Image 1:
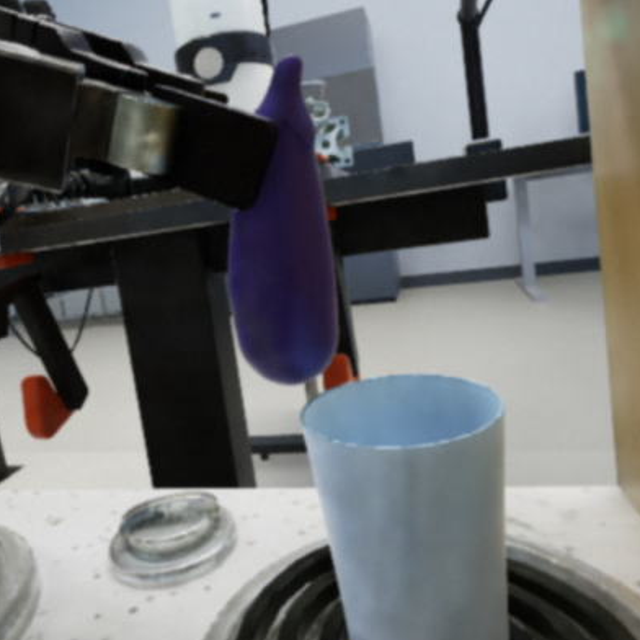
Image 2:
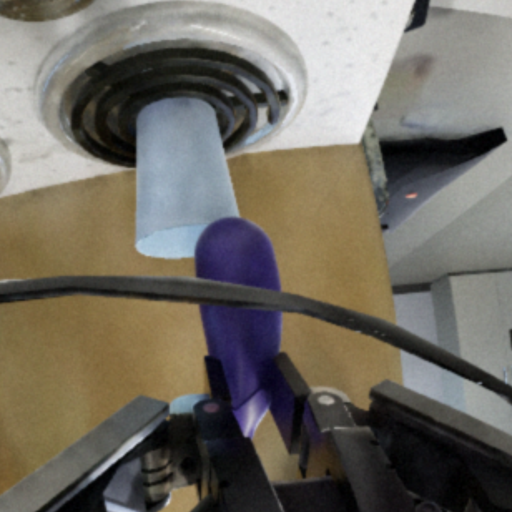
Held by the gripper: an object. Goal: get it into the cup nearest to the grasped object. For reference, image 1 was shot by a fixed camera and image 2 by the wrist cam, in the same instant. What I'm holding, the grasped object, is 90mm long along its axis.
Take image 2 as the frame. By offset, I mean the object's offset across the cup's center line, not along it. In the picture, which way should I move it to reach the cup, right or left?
left

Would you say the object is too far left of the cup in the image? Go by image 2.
No

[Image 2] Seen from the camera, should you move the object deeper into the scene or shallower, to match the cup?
Deeper

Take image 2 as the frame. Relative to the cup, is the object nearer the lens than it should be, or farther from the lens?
Nearer

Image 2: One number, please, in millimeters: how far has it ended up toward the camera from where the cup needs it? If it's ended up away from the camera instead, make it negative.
+30.7 mm

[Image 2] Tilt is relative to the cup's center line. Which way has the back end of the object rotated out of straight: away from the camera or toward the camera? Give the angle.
Away from the camera, 4.6°

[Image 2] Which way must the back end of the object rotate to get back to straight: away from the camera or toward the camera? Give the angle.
Toward the camera, 4.6°
